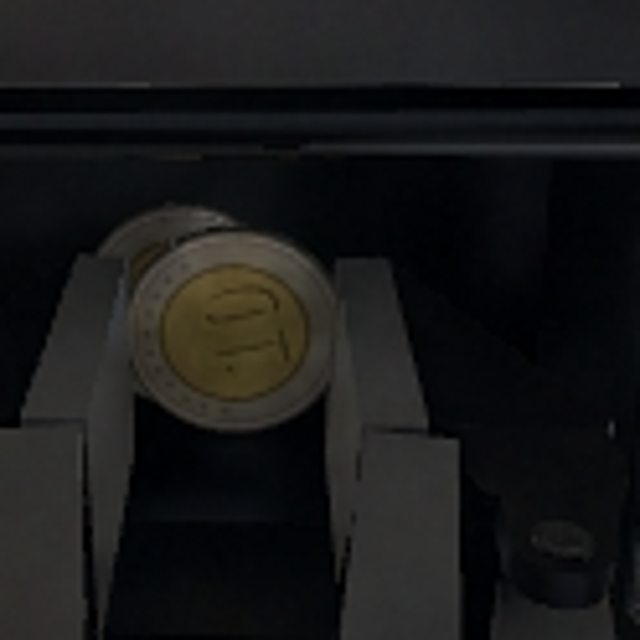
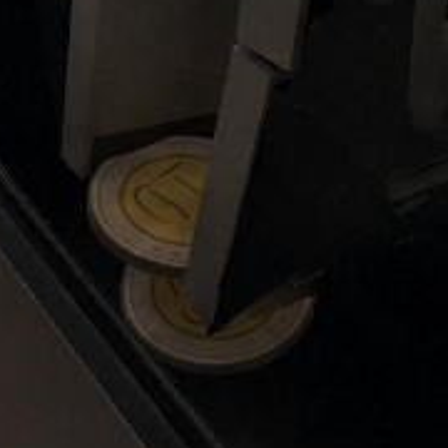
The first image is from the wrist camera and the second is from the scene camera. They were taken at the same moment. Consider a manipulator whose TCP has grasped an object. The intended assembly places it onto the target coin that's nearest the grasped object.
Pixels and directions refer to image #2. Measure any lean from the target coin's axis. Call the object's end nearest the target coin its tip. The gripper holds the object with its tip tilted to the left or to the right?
The tip is tilted to the left.

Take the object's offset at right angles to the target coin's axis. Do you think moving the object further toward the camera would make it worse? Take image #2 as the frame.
No

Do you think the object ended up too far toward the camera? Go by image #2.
No

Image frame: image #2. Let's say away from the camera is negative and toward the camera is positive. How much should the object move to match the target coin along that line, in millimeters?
+6.2 mm

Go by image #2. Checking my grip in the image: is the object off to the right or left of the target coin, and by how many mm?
Left, 3.3 mm

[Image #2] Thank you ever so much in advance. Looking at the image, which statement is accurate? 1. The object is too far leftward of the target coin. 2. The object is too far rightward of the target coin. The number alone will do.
1

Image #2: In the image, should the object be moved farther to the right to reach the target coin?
Yes

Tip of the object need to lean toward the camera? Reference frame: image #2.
No

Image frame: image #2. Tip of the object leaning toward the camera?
Yes

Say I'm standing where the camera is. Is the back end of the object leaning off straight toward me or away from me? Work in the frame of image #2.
Away
